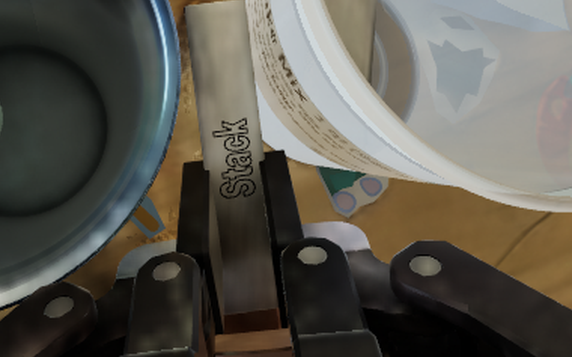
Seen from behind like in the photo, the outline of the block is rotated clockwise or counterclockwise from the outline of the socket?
clockwise

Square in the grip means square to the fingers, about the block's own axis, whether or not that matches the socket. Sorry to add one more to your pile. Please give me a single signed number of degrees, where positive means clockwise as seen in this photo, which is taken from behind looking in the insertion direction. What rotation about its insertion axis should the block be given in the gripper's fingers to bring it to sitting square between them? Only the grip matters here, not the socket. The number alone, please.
5

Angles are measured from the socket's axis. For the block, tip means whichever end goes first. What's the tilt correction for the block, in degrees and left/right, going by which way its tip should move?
2° left

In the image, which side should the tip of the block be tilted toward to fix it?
Left

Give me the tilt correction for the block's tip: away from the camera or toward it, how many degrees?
Toward the camera, 11°

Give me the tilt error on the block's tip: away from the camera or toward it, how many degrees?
Away from the camera, 11°
